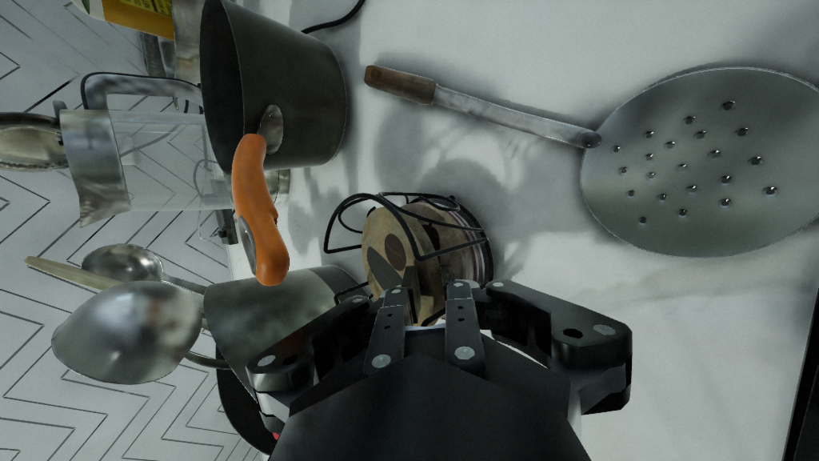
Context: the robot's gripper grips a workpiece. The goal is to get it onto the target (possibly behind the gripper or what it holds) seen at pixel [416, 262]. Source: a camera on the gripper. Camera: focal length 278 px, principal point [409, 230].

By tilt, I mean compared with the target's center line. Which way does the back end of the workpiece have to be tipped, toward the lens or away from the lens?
Toward the lens
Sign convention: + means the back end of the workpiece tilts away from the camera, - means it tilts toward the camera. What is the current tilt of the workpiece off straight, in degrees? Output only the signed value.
+9
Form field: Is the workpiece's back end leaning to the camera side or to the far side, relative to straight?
The back end leans 9° to the far side.
